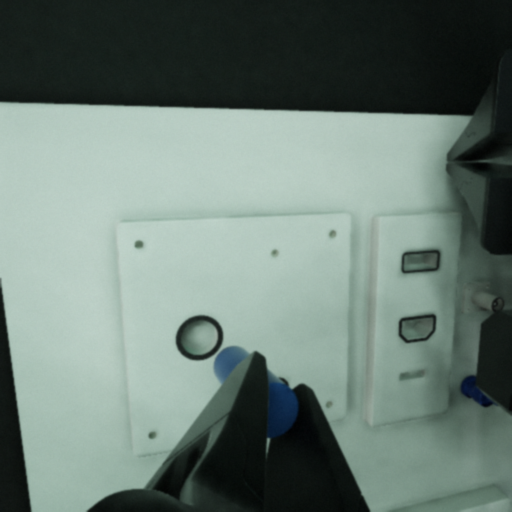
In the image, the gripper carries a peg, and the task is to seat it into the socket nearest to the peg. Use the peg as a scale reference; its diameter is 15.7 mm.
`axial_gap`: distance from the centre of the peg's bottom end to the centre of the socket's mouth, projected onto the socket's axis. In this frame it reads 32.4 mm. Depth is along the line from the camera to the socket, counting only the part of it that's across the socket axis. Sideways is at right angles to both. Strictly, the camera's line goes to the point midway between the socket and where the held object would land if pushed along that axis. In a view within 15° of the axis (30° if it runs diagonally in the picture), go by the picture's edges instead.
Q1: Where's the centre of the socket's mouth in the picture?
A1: (199, 338)
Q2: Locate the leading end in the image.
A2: (232, 365)
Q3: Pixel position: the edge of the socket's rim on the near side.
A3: (192, 322)
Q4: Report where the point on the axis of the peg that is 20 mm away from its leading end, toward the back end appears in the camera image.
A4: (246, 380)
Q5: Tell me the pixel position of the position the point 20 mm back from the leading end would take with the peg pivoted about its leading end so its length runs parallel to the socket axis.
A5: (245, 389)
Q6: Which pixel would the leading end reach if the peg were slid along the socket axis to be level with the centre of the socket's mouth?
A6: (217, 336)
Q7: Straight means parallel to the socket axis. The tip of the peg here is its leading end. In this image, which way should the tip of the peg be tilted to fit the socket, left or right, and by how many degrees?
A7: Right, 5 degrees
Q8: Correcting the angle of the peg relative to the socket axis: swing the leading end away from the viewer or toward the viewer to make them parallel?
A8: Toward
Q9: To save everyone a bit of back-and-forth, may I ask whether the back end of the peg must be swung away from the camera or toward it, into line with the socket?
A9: Away
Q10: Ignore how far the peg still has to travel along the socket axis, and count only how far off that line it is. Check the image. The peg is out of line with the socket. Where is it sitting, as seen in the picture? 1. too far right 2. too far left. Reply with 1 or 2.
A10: 1
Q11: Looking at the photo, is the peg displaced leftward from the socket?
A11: No
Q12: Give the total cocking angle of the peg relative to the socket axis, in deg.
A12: 9
